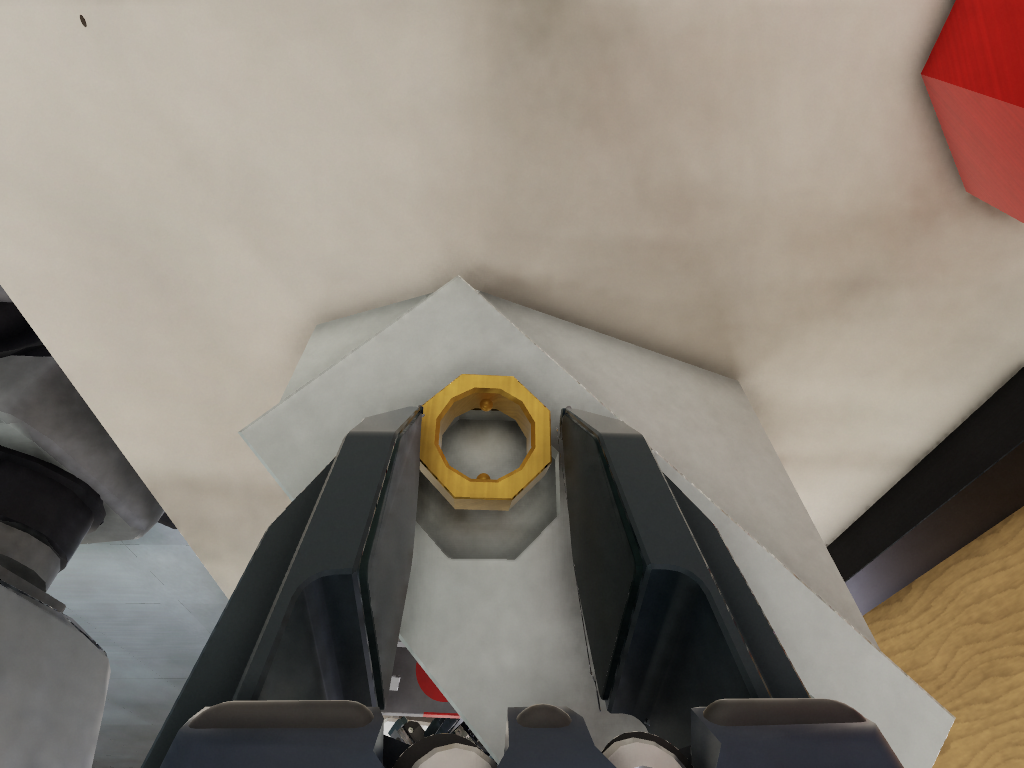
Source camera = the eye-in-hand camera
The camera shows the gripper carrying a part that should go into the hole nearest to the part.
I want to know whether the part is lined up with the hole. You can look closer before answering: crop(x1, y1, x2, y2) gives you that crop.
crop(270, 230, 650, 610)
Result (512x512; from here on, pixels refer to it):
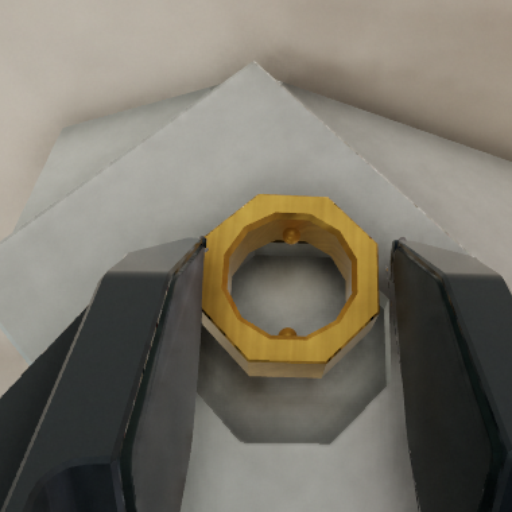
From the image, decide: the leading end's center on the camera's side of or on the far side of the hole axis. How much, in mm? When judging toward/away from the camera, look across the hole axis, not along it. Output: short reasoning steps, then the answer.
Leading end at (288, 294), hole at (289, 336)
Gap along the axis ≈ 1.7 mm
Pushed straight in, it lands at (288, 298)
Its miss has a component of 38.3 px away from the camera
Scale that way ≈ 5.88 px/mm
Offset = 38.3 / 5.88 = 6.5 mm
Answer: 6.5 mm to the far side
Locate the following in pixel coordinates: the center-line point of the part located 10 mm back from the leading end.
(290, 273)
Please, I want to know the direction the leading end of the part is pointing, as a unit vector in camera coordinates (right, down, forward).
[-0.08, 0.45, 0.89]
